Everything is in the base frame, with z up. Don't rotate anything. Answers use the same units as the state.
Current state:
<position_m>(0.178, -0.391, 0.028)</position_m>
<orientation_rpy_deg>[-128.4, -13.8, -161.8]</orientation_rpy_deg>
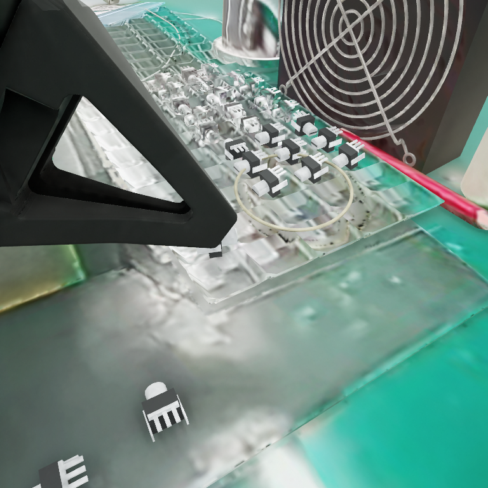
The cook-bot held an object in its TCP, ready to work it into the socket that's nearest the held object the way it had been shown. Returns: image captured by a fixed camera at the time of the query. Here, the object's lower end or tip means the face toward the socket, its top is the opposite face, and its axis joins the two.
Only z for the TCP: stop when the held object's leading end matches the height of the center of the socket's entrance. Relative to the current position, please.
(0.000, 0.000, -0.009)

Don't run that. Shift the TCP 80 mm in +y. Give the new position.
(0.178, -0.311, 0.028)
